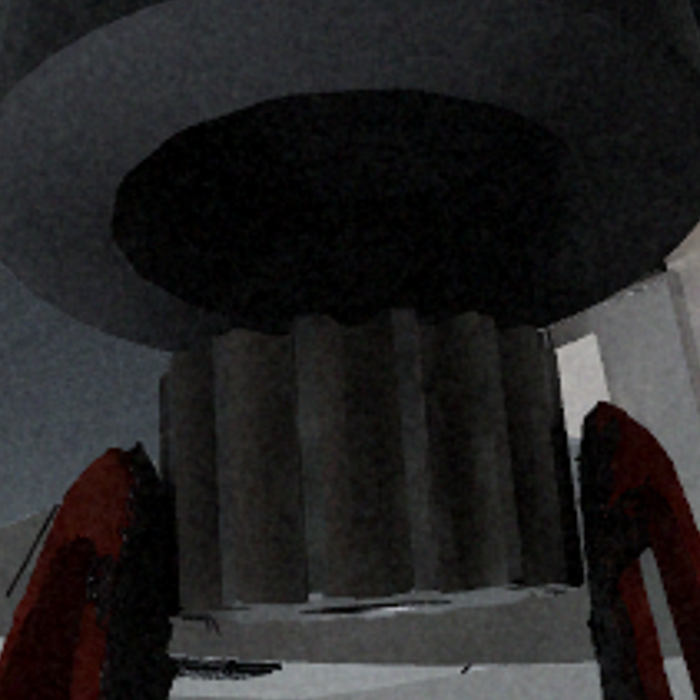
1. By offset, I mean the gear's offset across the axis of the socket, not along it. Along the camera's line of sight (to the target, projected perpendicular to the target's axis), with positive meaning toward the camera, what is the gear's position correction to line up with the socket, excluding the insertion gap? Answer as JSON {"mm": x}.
{"mm": 23}
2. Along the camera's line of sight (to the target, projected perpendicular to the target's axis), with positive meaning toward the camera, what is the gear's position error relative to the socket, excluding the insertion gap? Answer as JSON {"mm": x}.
{"mm": -23}
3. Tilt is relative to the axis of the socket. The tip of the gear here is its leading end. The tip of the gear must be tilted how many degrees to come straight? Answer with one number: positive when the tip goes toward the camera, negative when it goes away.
-6°
